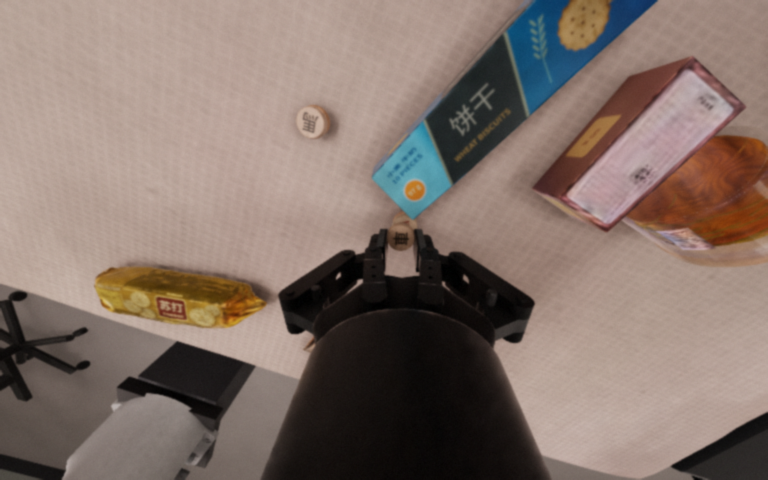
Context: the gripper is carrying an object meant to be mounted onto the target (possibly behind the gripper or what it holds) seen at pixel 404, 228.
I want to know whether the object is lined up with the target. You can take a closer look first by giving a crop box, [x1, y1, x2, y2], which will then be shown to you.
[360, 180, 460, 280]
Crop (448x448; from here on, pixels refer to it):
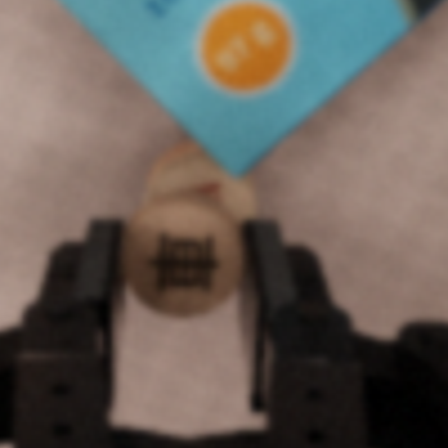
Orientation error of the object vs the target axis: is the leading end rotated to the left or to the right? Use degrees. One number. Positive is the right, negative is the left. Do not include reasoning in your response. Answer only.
-1.3
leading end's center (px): (182, 244)
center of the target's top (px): (200, 217)
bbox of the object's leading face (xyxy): [122, 187, 242, 299]
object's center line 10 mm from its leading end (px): (182, 262)
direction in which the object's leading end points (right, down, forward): [0.06, -0.37, 0.93]
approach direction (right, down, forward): [0.08, -0.40, 0.91]
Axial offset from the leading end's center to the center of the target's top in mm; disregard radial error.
Hard to tell from this far: about 8 to 31 mm. A closer look would help.
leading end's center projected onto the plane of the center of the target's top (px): (183, 215)
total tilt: 2.2°
